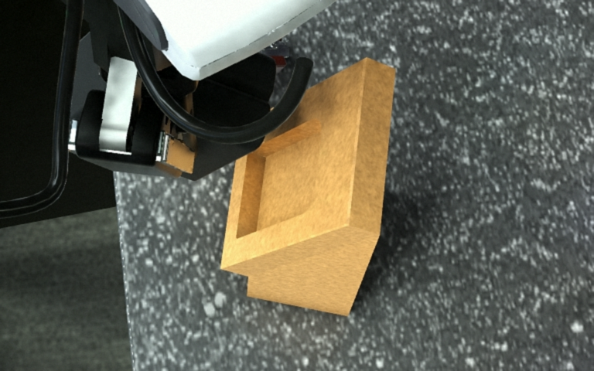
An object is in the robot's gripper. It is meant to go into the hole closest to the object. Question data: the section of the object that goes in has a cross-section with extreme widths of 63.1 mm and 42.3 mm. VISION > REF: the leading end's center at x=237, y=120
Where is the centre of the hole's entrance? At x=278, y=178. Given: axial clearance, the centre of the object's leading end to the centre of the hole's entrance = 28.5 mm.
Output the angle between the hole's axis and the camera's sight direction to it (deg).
63 degrees

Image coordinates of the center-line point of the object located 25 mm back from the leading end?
x=185, y=101

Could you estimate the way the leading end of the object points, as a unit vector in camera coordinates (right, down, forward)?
[0.84, 0.29, 0.45]

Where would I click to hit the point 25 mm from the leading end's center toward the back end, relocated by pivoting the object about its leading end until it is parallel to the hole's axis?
x=185, y=102

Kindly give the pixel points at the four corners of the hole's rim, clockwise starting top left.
x=247, y=150, x=323, y=113, x=312, y=210, x=235, y=239

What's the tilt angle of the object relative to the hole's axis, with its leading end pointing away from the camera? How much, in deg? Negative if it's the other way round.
-1

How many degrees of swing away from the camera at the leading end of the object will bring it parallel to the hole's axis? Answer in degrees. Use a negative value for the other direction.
1

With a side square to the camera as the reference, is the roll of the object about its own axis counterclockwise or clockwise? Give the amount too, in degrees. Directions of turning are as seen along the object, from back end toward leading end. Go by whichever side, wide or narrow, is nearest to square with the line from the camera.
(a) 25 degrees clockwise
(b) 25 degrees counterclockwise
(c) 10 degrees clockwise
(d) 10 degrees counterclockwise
b

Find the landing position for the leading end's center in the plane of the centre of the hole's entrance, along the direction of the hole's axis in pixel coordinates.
x=293, y=139

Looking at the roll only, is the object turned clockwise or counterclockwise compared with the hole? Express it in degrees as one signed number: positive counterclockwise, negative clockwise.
0

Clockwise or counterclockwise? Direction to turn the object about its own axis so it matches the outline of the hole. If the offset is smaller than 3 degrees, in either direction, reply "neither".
neither
